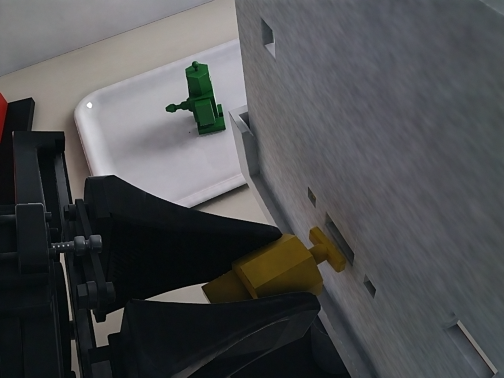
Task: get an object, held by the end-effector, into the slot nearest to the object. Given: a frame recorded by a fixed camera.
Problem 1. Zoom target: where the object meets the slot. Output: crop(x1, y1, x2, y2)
crop(170, 150, 370, 350)
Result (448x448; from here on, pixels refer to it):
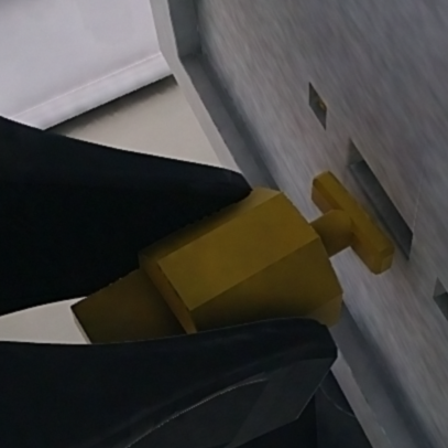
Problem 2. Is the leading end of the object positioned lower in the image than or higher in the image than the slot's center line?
lower
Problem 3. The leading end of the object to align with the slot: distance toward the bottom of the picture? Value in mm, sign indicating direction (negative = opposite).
-2.0
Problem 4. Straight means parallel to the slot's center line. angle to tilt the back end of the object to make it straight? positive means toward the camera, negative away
-6°
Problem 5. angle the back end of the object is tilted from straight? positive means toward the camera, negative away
+6°
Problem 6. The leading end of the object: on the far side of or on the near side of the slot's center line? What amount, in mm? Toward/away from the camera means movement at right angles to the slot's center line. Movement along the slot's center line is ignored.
3.3 mm to the far side
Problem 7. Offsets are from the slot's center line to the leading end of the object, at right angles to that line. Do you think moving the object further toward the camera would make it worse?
No
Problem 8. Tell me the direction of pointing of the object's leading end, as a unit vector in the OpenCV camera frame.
[0.86, -0.43, 0.30]
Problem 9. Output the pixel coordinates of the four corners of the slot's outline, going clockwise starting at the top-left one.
x=348, y=138, x=410, y=231, x=405, y=259, x=346, y=166
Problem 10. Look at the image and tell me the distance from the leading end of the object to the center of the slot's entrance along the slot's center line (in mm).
2.9
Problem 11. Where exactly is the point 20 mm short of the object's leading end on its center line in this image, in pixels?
x=268, y=269
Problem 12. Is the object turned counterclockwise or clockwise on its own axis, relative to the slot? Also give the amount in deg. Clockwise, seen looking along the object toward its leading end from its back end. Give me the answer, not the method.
1° clockwise
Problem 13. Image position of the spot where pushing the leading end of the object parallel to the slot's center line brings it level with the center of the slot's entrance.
x=375, y=210
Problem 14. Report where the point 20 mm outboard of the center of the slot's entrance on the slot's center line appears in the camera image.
x=273, y=238
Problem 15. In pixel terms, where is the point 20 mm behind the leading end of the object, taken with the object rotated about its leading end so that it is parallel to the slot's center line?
x=259, y=257
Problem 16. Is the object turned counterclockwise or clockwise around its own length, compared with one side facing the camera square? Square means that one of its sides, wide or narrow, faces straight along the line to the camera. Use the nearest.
counterclockwise
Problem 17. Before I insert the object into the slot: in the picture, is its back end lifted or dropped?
Dropped
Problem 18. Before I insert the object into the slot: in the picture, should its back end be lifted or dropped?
Lifted
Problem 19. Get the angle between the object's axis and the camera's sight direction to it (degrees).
67
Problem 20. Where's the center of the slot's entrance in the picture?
x=376, y=197
